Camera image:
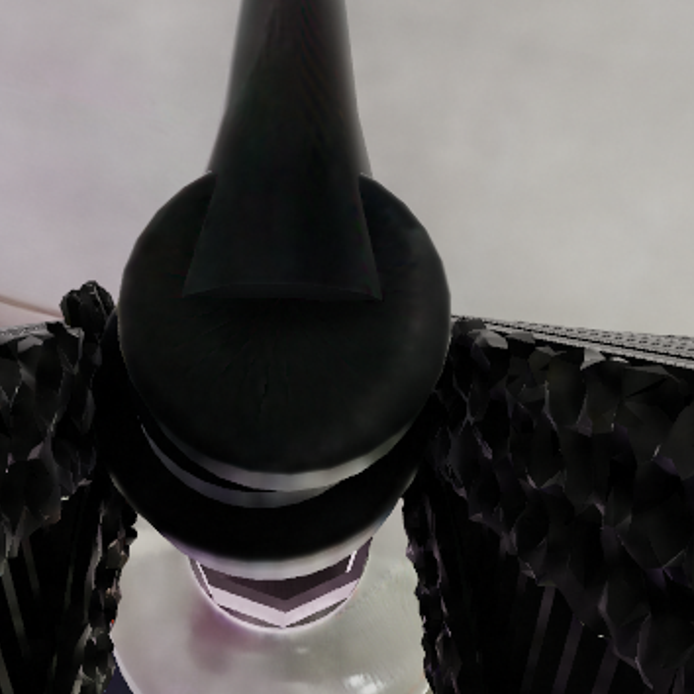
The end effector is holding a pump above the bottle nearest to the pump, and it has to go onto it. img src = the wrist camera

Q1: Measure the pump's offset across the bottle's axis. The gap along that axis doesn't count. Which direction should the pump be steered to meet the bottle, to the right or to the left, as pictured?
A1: It should be steered to the right.
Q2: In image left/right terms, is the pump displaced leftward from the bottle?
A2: Yes
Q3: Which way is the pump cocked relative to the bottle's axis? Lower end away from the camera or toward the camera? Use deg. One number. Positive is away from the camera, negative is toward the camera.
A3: 8
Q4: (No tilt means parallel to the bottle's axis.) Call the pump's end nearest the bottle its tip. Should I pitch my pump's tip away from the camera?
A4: No.
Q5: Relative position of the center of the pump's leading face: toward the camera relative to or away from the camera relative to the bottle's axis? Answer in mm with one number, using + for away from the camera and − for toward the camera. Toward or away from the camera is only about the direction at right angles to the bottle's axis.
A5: 3.2
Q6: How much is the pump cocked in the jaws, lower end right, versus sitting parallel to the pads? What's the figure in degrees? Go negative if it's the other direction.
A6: 0
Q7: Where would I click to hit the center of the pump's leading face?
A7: [266, 430]
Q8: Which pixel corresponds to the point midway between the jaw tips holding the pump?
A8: [267, 373]
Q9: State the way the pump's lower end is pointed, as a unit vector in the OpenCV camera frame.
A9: [-0.02, 0.39, 0.92]
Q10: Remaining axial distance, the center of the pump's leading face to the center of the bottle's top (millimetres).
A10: 19.9 mm
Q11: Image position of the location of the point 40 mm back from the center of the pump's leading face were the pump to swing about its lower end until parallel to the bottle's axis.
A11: [269, 201]
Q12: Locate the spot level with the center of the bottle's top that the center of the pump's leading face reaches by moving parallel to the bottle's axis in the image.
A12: [265, 486]
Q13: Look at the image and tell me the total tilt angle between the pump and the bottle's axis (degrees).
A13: 8°
